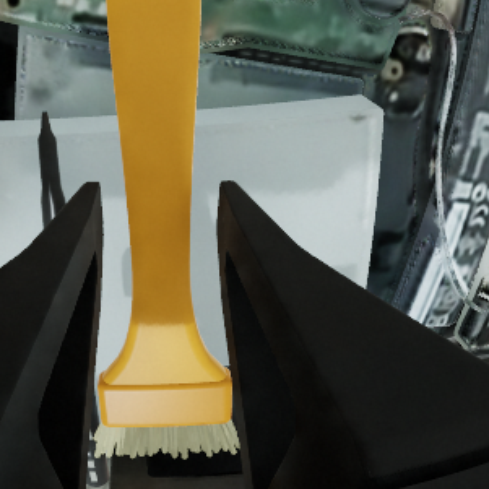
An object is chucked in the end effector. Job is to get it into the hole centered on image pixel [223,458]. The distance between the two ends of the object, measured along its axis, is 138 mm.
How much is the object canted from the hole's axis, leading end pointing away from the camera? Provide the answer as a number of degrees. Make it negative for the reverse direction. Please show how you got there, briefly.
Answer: If it were straight, the object would be seen about 38° from end-on
It's seen about 45° from end-on
Its rear end leans 45 - 38 = 7° away from the camera, so its leading end points toward the camera
Answer: -7
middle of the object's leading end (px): (167, 449)
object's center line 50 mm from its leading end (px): (162, 291)
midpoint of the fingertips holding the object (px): (160, 204)
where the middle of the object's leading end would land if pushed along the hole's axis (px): (168, 457)
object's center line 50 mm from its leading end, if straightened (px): (155, 306)
